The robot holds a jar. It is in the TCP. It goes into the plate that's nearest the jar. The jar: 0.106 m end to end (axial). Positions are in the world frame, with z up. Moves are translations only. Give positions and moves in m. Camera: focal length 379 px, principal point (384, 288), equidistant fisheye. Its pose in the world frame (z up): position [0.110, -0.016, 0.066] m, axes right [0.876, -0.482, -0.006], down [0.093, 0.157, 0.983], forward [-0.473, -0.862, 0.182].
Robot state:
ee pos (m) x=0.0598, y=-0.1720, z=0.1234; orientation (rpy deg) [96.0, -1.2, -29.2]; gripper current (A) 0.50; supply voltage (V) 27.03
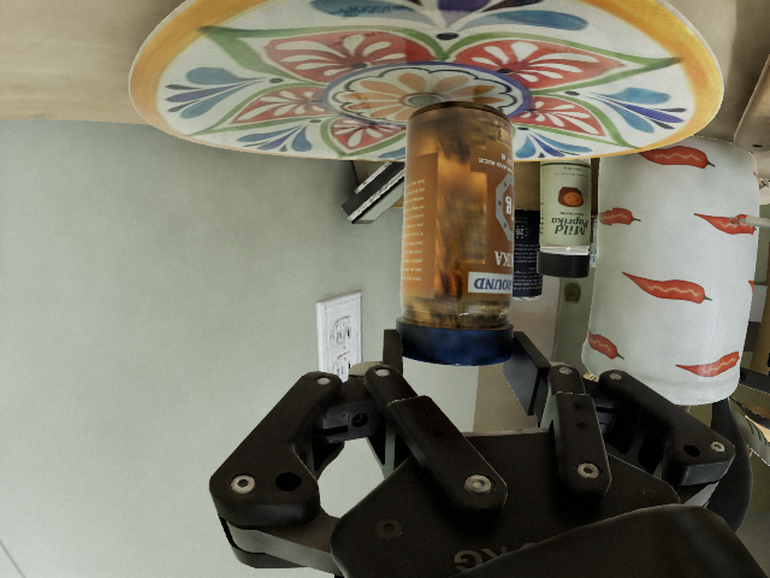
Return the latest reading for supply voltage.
27.03 V

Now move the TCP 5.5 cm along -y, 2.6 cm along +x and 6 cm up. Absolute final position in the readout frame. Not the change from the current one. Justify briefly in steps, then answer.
Now at x=0.0598, y=-0.1720, z=0.1234
Move by x=0.0260, y=-0.0550, z=0.0600
x: 0.0598 + 0.0260 = 0.0858
y: -0.1720 - 0.0550 = -0.2270
z: 0.1234 + 0.0600 = 0.1834
Final answer: x=0.0858, y=-0.2270, z=0.1834
